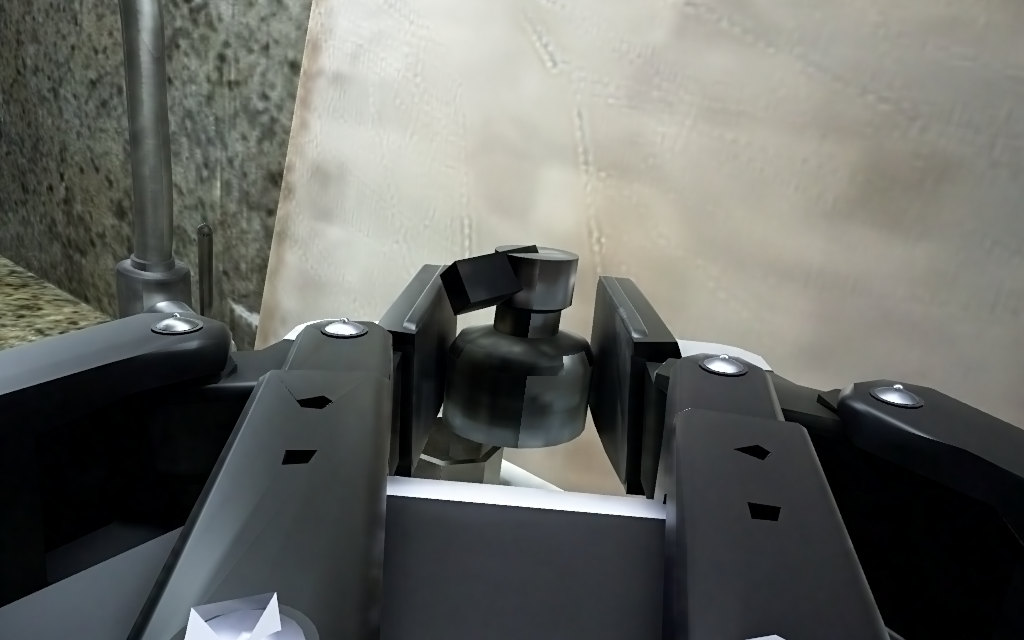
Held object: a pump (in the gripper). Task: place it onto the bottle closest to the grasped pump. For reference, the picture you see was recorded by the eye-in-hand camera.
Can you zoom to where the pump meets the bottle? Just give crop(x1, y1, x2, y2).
crop(310, 220, 730, 640)
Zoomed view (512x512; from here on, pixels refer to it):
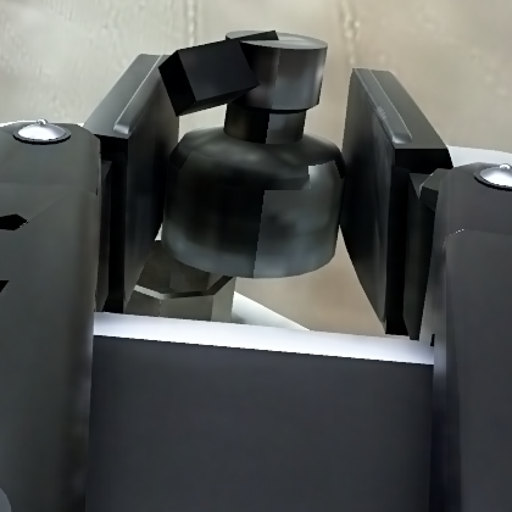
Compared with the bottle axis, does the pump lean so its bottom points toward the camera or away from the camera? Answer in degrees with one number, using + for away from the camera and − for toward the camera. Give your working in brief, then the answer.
If it were straight, the pump would be seen about 64° from end-on
It's seen about 68° from end-on
Its back end leans 68 - 64 = 4° away from the camera, so its bottom points toward the camera
Answer: -4
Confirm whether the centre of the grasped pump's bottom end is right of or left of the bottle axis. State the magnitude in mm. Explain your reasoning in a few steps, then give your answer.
Bottom at (248, 245), bottle at (169, 264)
Gap along the axis ≈ 4.5 mm
Pushed straight on, it lands at (244, 273)
Its miss has a component of 76.0 px right
Scale that way ≈ 6.86 px/mm
Offset = 76.0 / 6.86 = 11.1 mm
Answer: right, 11.1 mm
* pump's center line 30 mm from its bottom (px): (276, 41)
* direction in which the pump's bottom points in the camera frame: [-0.13, 0.96, 0.24]
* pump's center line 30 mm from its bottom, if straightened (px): (277, 44)
